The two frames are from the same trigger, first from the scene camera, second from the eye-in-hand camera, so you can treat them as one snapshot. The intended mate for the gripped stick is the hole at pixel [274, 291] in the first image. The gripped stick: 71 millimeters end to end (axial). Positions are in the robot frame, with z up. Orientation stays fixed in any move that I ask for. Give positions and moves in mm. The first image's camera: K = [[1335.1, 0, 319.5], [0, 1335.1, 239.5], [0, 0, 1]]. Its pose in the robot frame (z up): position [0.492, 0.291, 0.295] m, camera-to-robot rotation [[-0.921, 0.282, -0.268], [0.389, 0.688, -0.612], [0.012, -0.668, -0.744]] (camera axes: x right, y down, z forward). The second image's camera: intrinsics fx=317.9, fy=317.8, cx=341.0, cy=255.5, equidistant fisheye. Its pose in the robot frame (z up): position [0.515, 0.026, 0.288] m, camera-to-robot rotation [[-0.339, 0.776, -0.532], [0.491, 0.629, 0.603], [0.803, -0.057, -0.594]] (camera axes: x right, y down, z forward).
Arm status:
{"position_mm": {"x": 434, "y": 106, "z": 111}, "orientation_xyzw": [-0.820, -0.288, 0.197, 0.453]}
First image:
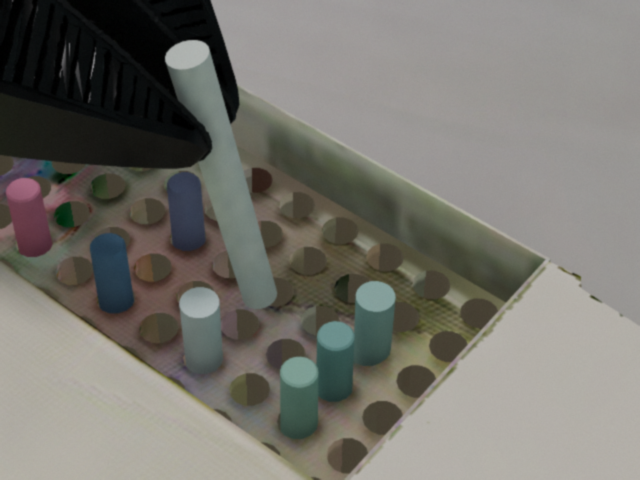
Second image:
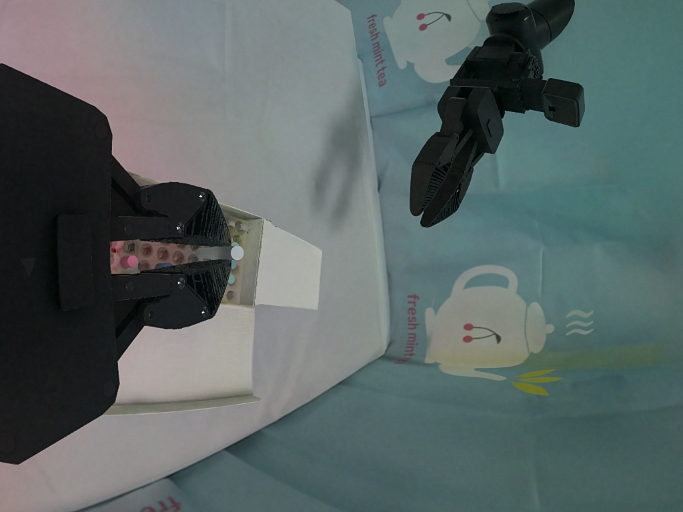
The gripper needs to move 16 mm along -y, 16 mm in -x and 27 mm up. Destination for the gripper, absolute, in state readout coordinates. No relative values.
{"x": 418, "y": 90, "z": 138}

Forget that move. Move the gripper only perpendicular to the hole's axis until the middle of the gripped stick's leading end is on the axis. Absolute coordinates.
{"x": 428, "y": 100, "z": 111}
